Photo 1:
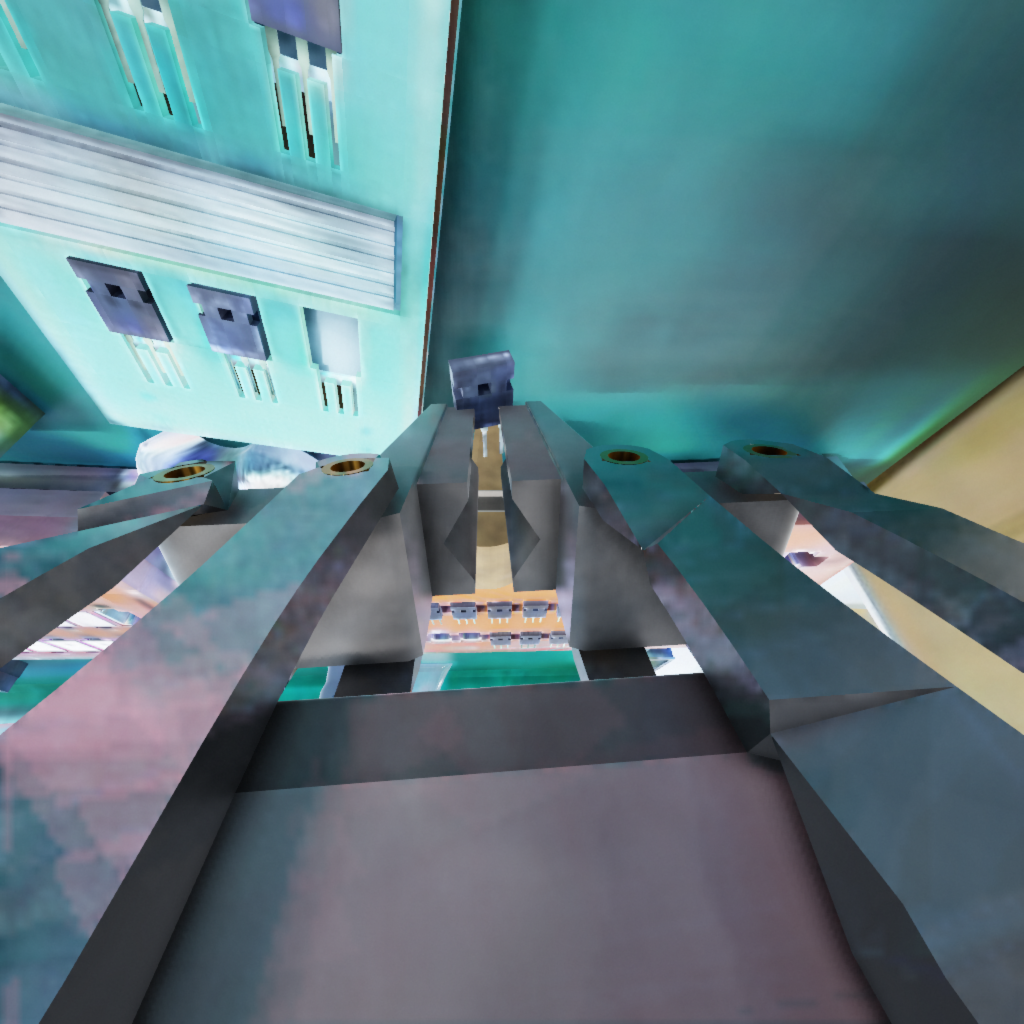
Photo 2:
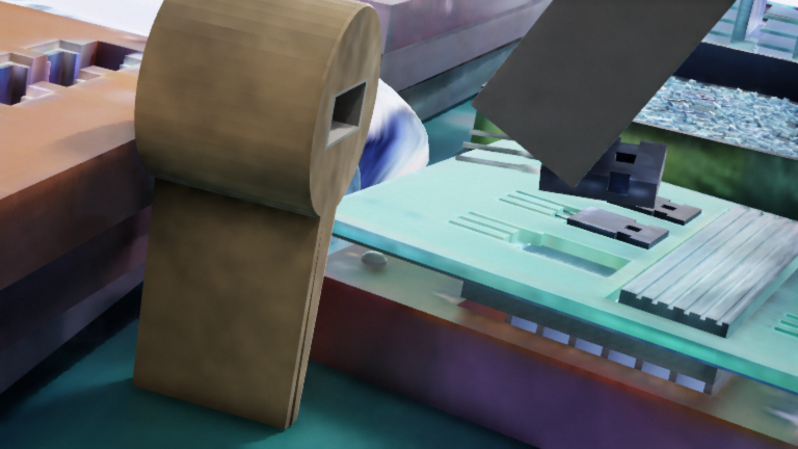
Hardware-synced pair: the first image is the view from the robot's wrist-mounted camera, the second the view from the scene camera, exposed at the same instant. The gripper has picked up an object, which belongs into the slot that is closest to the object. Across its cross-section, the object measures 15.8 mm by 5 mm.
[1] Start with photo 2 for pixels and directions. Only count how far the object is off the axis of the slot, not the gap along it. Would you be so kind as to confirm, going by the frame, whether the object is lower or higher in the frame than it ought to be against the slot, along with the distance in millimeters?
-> Lower, 0.8 mm
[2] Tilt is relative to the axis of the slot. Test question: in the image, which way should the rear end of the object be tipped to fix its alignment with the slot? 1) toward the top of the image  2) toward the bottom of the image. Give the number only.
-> 2
